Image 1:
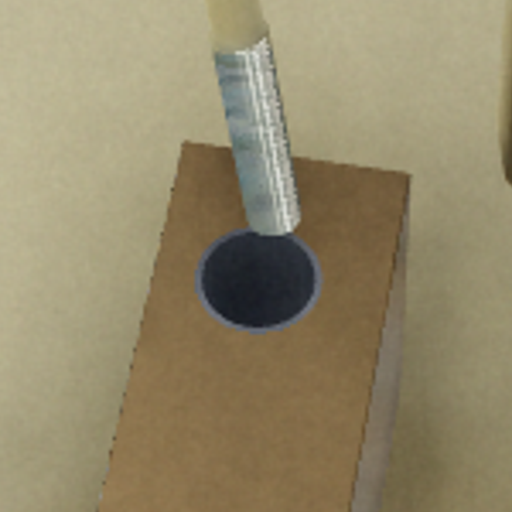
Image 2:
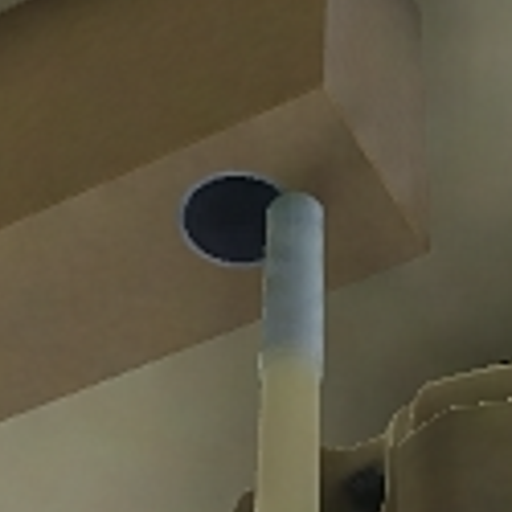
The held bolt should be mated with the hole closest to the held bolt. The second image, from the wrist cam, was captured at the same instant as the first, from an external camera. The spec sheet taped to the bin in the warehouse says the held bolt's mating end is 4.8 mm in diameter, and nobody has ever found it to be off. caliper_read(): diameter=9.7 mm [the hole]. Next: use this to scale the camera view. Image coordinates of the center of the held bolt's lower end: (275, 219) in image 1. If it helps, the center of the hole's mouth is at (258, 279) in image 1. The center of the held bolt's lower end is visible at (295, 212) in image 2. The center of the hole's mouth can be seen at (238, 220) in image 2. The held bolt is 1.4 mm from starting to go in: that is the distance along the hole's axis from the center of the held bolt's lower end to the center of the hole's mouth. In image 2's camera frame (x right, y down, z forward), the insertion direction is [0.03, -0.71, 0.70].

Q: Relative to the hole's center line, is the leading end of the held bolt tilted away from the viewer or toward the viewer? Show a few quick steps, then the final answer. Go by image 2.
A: If it were straight, the held bolt would be seen about 38° from end-on
It's seen about 30° from end-on
Its back end leans 38 - 30 = 8° toward the viewer, so its leading end points away from the viewer
So: away
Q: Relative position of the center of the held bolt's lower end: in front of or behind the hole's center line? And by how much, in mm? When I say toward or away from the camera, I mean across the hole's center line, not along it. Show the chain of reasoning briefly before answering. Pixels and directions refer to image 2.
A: Image 2: leading end at (295, 212), hole at (238, 220)
Image 1: leading end at (275, 219), hole at (258, 279)
Let g be the gap along the axis, d the offset away from image 2's camera, and s the offset to the right in image 2
s ≈ 4.9 mm
In image 2 it looks -1.1 mm out along the axis: 0.63 g + 0.78 d - 0.02 s = -1.1
In image 1 it looks 5.2 mm out along the axis: 0.52 g - 0.59 d + 0.62 s = 5.2
Solving: g = 1.4 mm, d = -2.4 mm
So: 2.4 mm in front
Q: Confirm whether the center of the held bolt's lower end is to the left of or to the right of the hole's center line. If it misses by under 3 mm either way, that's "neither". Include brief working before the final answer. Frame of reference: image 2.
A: Leading end at (295, 212), hole at (238, 220)
Gap along the axis ≈ 1.4 mm
Pushed straight in, it lands at (295, 201)
Its miss has a component of 55.6 px to the right
Scale that way ≈ 11.42 px/mm
Offset = 55.6 / 11.42 = 4.9 mm
So: right
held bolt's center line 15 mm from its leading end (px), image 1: (253, 107)
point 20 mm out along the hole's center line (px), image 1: (254, 148)
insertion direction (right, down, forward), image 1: [-0.12, 0.51, 0.85]
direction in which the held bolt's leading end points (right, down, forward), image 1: [0.00, 0.59, 0.81]
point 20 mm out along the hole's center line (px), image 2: (226, 377)
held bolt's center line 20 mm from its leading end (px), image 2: (291, 342)
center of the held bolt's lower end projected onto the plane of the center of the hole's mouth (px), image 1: (275, 227)
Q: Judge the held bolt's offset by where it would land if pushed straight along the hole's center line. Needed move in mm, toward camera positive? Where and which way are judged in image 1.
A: 5.2 mm
